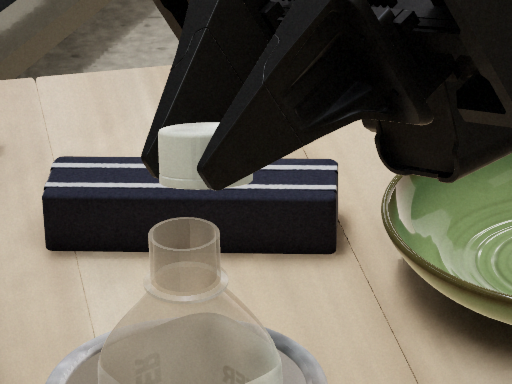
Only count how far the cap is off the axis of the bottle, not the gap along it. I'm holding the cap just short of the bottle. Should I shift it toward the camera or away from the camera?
I should shift it toward the camera.

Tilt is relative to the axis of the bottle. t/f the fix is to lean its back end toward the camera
true

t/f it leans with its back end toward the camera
false

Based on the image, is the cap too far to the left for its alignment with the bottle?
No

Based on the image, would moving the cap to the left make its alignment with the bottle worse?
No

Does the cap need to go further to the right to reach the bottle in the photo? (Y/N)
N
